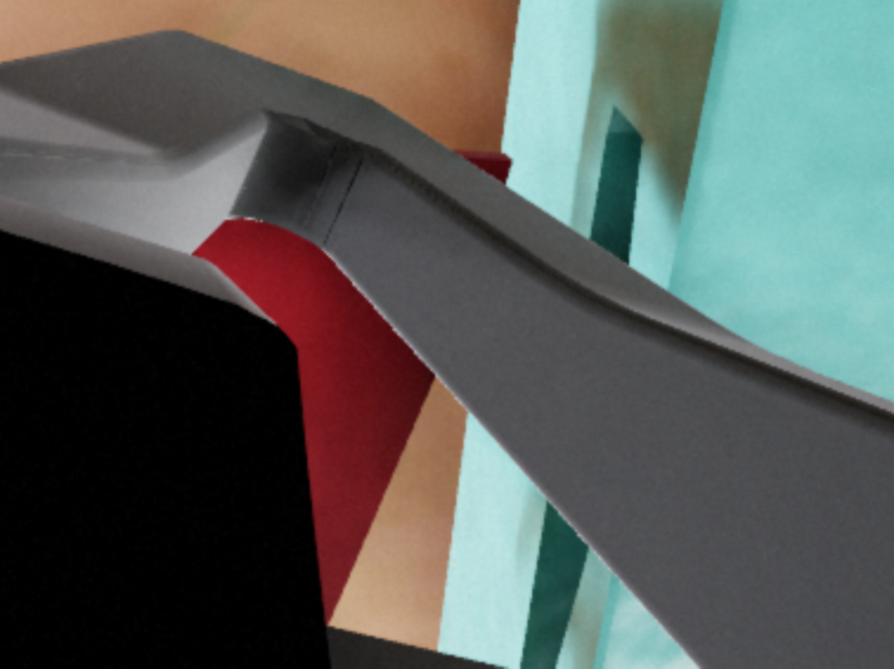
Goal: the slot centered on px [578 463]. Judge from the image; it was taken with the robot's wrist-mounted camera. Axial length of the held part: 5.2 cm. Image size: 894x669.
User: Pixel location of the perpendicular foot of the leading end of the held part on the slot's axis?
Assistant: (437, 473)
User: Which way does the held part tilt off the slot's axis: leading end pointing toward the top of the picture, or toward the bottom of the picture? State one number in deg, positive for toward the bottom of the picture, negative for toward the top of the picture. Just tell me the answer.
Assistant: 10.0
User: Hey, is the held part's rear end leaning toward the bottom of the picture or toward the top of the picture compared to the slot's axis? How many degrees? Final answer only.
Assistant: 10.0 deg up
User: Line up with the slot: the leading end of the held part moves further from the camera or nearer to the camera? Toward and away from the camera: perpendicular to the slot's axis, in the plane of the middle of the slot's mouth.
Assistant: Nearer
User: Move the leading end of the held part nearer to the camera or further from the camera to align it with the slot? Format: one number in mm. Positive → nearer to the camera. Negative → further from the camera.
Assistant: 7
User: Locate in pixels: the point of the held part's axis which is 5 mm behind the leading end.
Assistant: (343, 422)
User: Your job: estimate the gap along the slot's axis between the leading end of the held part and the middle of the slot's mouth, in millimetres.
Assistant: 9
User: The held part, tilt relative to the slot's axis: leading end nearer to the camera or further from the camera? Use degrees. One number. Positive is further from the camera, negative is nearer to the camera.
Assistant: 12.9
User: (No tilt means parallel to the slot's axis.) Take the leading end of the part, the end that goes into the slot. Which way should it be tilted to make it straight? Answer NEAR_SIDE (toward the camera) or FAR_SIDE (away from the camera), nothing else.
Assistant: NEAR_SIDE
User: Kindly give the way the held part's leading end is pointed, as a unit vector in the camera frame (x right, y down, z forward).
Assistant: [0.89, 0.19, 0.41]
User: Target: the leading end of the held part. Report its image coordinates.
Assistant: (412, 432)
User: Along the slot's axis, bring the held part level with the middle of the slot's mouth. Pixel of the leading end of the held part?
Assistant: (543, 424)
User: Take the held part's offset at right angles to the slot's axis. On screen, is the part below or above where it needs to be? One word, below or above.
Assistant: above
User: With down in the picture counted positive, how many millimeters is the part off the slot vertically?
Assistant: -3 mm
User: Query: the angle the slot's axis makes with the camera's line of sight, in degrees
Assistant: 71.1
